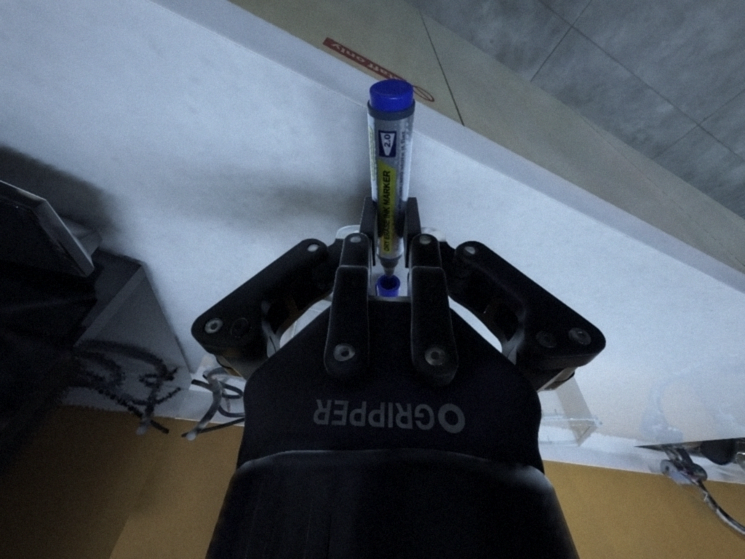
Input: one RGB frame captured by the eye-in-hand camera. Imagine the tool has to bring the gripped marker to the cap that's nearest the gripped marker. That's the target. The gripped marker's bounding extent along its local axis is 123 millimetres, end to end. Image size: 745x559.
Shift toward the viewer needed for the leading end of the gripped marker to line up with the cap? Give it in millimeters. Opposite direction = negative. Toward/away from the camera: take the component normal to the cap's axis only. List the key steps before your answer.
Leading end at x=389, y=278, cap at x=388, y=282
Gap along the axis ≈ 8.0 mm
Pushed straight in, it lands at x=388, y=284
Its miss has a component of 1.8 px toward the viewer
Scale that way ≈ 1.02 px/mm
Offset = 1.8 / 1.02 = 1.8 mm
Answer: -1.8
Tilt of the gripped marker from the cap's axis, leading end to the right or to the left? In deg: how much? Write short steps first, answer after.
Leading end at x=389, y=278
50 mm back along its center line: x=389, y=230
If it were straight, that would be at x=390, y=226
The difference has a component of 0.4 px to the left
At about 1.67 px/mm, that's 0.4 / 1.67 = 0.2 mm
Its tail end leans asin(0.2 / 50) = 0° that way
Answer: 0°
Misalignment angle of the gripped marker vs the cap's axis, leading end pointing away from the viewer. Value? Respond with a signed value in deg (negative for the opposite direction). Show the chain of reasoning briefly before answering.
If it were straight, the gripped marker would be seen about 39° from end-on
It's seen about 35° from end-on
Its tail end leans 39 - 35 = 4° toward the viewer, so its leading end points away from the viewer
Answer: 4
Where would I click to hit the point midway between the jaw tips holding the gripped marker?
x=389, y=211
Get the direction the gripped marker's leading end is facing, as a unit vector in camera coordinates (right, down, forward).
[0.04, 0.57, 0.82]
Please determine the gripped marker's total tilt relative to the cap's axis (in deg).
4°
